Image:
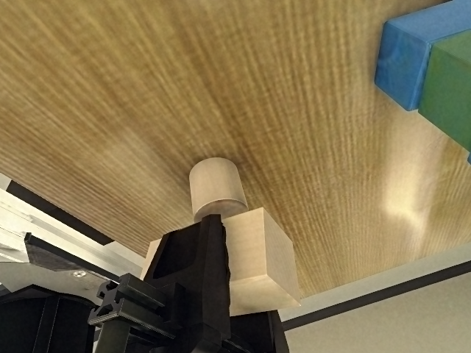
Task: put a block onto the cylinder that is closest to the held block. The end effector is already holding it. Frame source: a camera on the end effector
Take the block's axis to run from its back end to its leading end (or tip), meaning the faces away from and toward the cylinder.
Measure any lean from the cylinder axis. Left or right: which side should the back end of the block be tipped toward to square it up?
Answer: Right
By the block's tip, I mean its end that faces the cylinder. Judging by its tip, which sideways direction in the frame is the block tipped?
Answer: Right
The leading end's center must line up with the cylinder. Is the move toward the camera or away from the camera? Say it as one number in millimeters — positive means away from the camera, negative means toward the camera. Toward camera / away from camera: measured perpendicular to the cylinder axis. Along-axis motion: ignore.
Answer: +0.8
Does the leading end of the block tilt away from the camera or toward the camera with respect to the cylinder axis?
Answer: Away
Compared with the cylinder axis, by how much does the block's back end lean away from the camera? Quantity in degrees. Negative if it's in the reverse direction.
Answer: -2
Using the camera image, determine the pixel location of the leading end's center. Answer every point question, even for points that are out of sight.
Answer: (219,241)
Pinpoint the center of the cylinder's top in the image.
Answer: (221,217)
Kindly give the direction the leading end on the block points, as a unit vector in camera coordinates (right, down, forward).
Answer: [0.05, -0.71, 0.71]
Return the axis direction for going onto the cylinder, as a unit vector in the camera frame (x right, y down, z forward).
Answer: [-0.19, -0.71, 0.68]
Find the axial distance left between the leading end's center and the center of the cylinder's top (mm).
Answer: 14.0
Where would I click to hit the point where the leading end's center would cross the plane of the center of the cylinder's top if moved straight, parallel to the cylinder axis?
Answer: (215,217)
